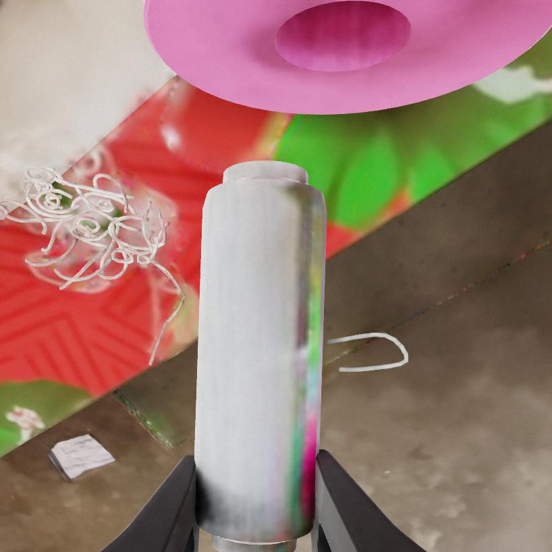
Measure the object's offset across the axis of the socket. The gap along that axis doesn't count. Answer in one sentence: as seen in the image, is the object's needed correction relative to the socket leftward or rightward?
Its needed correction is rightward.
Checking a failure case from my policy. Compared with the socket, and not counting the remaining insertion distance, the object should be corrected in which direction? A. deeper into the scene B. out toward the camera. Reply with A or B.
A
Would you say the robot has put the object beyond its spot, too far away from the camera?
No
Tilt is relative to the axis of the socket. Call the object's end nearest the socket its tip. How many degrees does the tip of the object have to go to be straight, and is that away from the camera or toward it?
3.4°, toward the camera
